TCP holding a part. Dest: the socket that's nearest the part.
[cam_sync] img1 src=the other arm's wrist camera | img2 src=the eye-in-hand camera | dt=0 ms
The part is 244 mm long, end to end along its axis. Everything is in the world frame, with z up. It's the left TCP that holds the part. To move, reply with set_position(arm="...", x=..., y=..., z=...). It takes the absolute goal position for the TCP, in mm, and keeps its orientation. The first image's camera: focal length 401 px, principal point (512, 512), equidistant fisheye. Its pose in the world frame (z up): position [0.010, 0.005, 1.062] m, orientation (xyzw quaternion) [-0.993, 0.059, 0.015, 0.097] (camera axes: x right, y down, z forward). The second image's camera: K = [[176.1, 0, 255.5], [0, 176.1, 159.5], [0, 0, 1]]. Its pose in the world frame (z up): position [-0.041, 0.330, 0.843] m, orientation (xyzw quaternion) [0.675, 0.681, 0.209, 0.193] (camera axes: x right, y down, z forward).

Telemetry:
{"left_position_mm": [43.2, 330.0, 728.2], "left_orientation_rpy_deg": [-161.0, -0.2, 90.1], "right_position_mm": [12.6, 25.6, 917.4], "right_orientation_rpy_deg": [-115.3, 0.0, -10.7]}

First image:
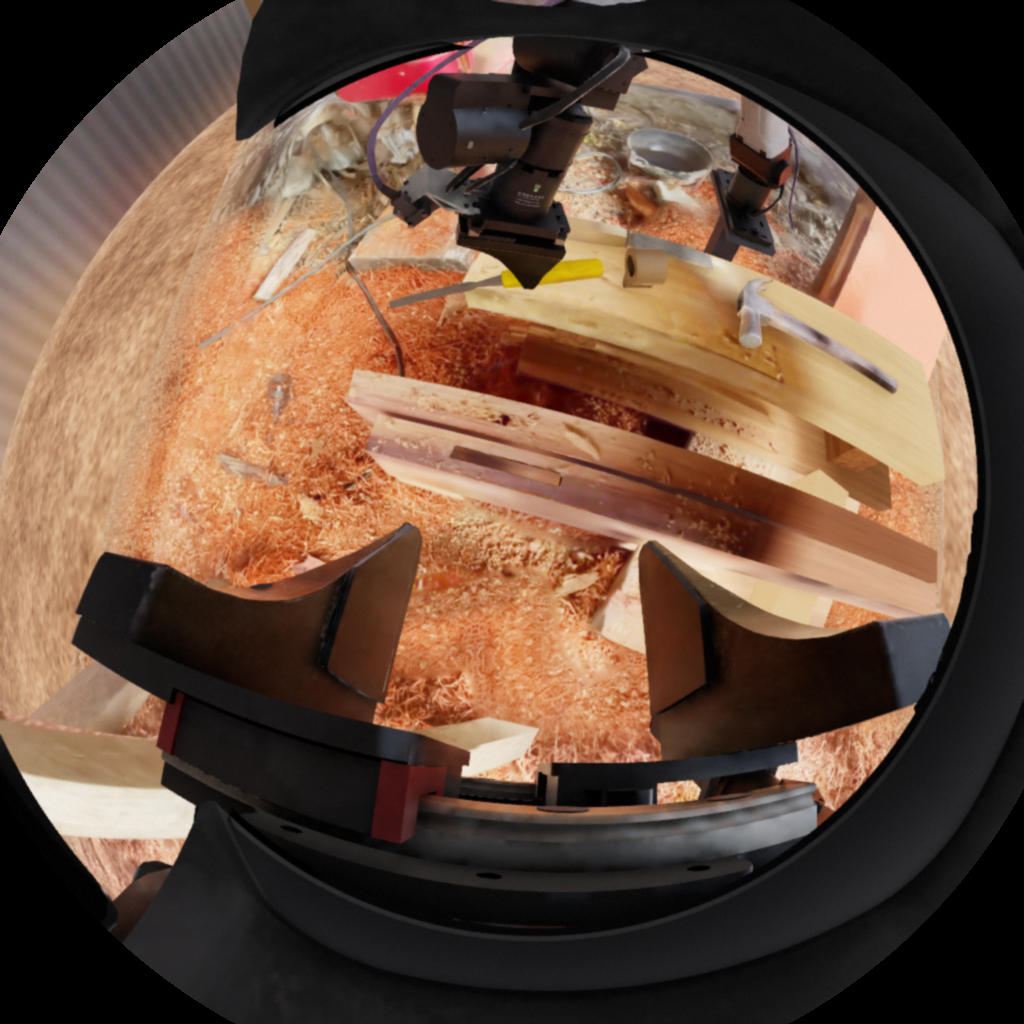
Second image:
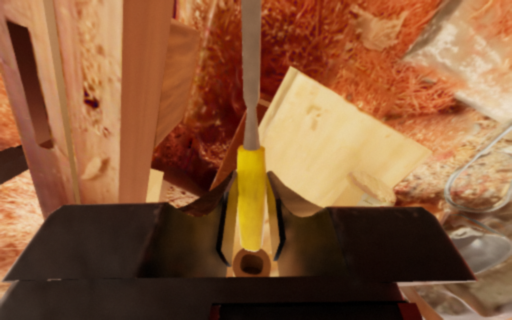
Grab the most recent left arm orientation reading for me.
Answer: [-161.0, -0.2, 90.1]
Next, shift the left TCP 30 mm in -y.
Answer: set_position(arm="left", x=43.2, y=300.0, z=728.2)
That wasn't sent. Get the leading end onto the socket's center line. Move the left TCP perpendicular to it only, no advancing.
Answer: set_position(arm="left", x=43.2, y=330.1, z=730.6)
